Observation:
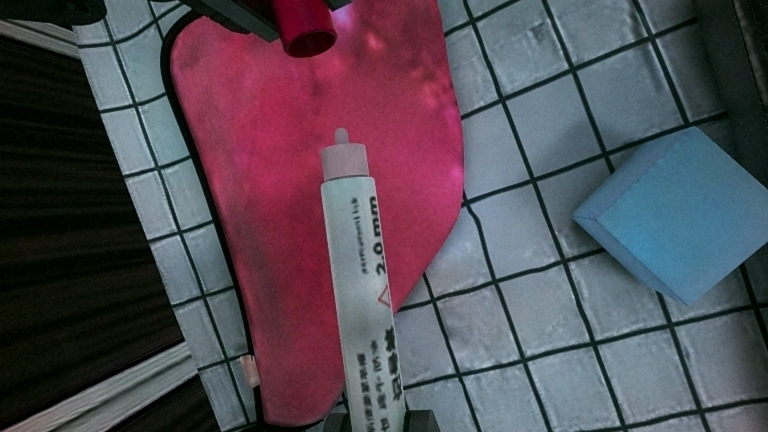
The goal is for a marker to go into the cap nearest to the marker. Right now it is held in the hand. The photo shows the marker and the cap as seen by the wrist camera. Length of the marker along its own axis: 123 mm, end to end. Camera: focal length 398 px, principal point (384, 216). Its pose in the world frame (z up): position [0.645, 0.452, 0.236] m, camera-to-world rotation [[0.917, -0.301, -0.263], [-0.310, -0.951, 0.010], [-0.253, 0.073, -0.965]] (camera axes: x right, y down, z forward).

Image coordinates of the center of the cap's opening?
(311, 45)
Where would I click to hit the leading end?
(340, 127)
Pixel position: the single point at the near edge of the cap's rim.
(307, 33)
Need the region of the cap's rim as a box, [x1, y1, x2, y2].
[288, 31, 334, 57]
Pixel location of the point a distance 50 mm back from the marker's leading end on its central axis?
(364, 306)
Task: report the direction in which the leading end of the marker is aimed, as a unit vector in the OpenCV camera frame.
[-0.14, -0.99, 0.04]
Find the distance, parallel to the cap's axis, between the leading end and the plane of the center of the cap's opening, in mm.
26.7 mm
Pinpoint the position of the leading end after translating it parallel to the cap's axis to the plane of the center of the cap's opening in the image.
(310, 37)
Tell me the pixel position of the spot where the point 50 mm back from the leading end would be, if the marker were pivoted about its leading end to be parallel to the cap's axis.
(395, 297)
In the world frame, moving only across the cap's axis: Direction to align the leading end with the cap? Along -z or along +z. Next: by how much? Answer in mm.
-z, 4.1 mm
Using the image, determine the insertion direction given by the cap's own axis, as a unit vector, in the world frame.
[0.00, 1.00, 0.00]
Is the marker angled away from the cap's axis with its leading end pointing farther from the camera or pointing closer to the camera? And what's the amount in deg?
farther, 2°
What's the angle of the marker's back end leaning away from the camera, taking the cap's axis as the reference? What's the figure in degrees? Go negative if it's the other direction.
-2
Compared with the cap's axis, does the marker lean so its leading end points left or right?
right
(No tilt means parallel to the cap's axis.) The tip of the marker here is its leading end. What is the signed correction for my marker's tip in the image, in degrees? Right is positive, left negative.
-10°
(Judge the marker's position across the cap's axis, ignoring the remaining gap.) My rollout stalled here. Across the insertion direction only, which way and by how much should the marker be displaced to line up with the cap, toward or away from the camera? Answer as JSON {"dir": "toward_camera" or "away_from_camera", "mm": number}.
{"dir": "away_from_camera", "mm": 4.5}
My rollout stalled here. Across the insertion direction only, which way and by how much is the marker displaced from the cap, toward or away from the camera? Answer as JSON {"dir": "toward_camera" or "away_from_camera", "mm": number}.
{"dir": "toward_camera", "mm": 4.5}
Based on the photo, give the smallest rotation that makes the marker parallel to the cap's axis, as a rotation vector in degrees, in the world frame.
[5, 0, 9]
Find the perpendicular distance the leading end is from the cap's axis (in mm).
4.5 mm
